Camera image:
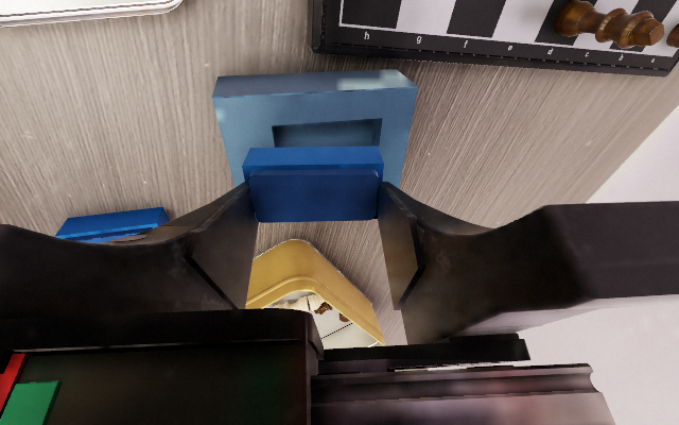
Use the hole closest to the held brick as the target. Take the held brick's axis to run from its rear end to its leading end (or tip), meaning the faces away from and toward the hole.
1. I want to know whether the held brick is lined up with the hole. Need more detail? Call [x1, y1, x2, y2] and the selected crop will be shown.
[120, 30, 390, 300]
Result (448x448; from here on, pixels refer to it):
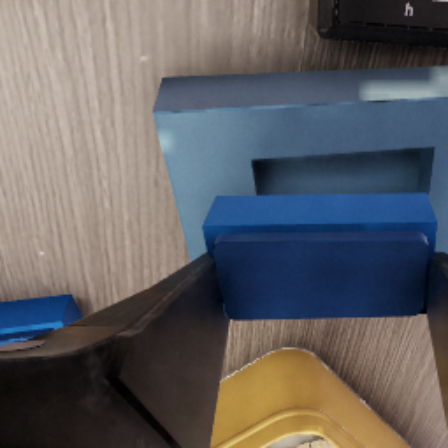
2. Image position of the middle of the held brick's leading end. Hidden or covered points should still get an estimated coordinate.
[324, 240]
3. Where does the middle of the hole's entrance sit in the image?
[346, 196]
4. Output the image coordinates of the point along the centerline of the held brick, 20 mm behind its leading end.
[323, 274]
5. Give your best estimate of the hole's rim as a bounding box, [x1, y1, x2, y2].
[251, 146, 434, 242]
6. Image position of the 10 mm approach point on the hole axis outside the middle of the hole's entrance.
[351, 209]
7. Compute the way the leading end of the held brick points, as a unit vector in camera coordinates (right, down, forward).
[-0.04, -0.59, 0.80]
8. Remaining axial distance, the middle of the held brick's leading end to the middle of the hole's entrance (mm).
29 mm
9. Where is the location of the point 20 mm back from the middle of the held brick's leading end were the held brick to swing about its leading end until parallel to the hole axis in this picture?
[335, 278]
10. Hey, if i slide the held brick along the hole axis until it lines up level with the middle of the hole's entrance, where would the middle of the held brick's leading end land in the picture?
[312, 197]
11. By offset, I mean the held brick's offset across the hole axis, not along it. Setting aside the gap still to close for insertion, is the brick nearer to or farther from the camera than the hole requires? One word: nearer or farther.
nearer
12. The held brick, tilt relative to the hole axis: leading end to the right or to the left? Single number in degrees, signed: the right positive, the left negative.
8.5
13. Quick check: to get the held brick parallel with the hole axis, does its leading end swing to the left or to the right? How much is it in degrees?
left, 8.5°
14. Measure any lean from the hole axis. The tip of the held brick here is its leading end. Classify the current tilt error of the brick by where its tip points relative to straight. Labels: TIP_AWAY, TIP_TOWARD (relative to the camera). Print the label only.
TIP_AWAY
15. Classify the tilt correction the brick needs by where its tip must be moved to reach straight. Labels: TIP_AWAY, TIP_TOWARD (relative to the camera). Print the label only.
TIP_TOWARD
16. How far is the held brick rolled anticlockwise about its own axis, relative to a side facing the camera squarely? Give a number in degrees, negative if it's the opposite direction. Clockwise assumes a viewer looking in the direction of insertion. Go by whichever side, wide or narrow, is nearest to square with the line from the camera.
4.5
